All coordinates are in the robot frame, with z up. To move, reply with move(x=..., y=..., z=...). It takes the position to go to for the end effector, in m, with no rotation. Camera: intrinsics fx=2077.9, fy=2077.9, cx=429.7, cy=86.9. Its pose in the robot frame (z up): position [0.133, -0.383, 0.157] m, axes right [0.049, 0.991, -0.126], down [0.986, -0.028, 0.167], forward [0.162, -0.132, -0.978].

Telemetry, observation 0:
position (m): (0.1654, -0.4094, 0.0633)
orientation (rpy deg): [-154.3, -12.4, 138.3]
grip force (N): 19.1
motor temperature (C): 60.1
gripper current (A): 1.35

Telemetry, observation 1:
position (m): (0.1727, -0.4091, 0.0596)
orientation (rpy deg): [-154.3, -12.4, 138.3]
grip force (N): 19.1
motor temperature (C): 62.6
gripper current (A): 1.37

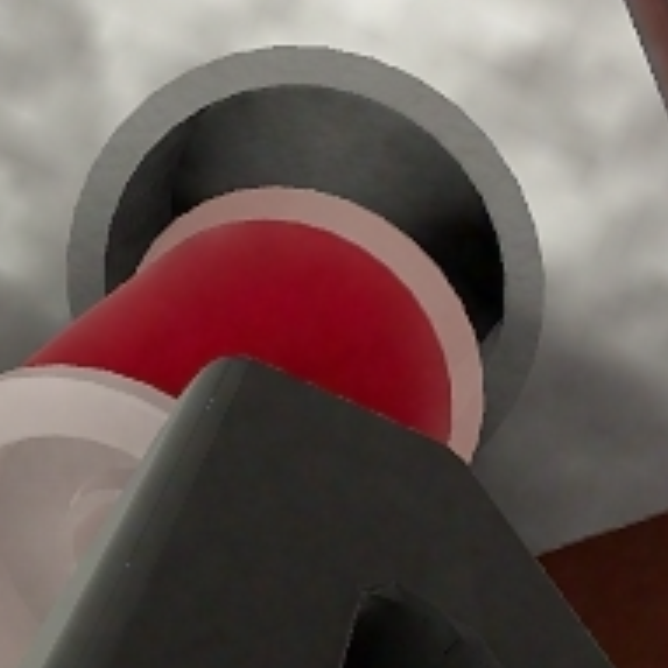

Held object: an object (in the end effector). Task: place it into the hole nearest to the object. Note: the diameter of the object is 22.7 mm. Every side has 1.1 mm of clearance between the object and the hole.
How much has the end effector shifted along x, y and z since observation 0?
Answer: (0.0073, 0.0003, -0.0037)

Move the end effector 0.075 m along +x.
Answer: move(x=0.2477, y=-0.4091, z=0.0596)

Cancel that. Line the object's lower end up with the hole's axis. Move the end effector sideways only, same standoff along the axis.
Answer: move(x=0.1691, y=-0.4099, z=0.0596)

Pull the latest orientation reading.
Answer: [-154.3, -12.4, 138.3]
